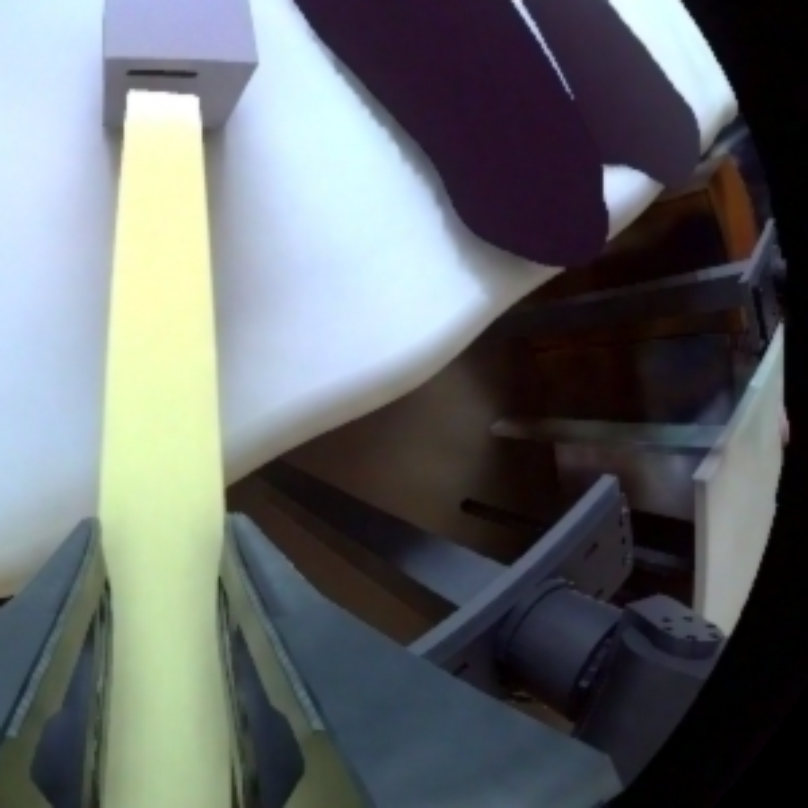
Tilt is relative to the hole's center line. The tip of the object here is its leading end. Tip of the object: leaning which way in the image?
Right

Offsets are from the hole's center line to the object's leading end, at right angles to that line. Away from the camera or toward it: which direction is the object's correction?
Away from the camera.

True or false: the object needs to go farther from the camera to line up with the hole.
True

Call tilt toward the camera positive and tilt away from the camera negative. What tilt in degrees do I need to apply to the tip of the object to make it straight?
+27°

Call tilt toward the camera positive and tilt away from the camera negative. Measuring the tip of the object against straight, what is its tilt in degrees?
-27°

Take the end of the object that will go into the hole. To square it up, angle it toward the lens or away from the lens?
Toward the lens
